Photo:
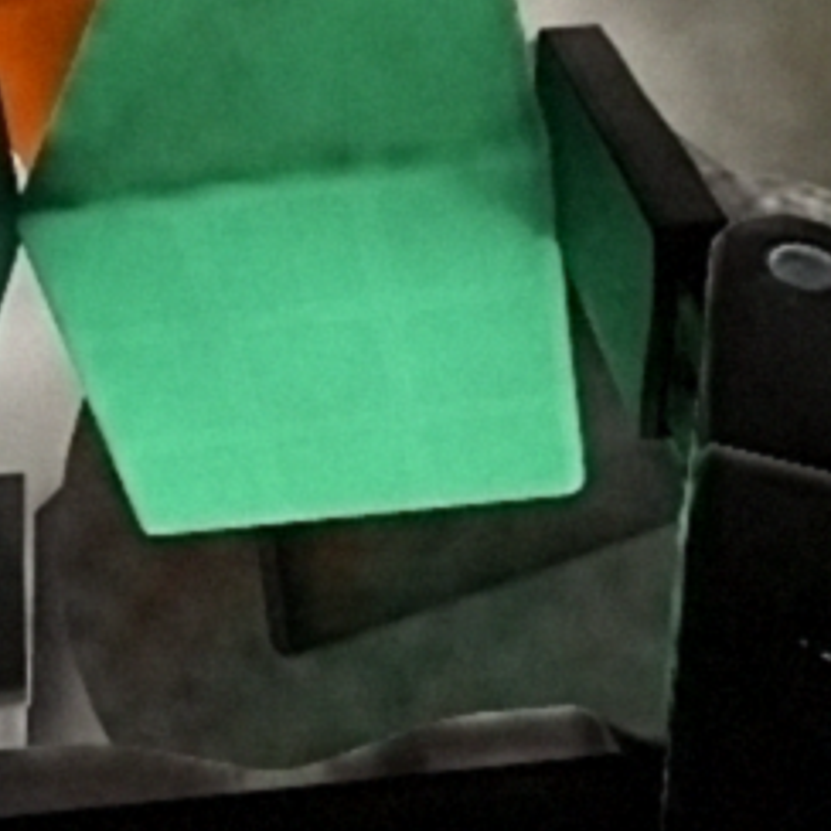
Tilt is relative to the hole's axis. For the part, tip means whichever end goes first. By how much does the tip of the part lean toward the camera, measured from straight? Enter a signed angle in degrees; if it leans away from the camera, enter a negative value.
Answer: 4°

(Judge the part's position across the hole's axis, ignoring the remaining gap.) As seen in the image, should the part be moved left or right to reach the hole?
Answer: Right

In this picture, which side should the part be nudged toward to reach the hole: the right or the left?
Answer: It should be nudged toward the right.

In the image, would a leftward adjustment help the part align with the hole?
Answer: No

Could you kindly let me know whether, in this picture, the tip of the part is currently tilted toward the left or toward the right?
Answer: The tip is tilted toward the left.

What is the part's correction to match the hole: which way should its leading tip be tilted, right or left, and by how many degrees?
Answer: Right, 5 degrees

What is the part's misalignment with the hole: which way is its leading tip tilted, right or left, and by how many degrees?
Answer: Left, 5 degrees

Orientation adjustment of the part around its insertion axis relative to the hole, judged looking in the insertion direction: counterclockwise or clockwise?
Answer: counterclockwise

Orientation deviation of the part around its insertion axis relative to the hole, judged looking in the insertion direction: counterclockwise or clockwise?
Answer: clockwise
